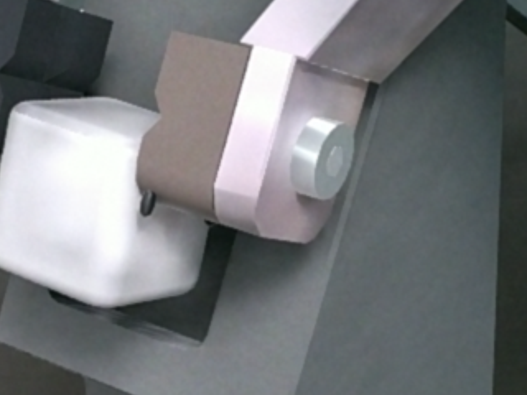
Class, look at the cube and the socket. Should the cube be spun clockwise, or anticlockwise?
anticlockwise
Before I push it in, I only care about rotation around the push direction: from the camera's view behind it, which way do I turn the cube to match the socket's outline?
Counterclockwise
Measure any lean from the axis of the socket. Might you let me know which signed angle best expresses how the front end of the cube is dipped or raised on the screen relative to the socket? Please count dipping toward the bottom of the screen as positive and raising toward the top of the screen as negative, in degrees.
-10°
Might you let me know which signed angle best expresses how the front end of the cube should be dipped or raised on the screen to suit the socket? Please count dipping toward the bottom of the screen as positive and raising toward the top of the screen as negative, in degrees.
+10°
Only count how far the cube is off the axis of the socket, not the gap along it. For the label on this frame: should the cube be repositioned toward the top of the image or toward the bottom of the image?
Bottom
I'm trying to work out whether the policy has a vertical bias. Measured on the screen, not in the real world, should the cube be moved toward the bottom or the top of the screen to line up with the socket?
Bottom
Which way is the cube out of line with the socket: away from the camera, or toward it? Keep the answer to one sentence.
It is out of line toward the camera.
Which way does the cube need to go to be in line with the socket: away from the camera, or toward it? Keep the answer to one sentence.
It needs to go away from the camera.
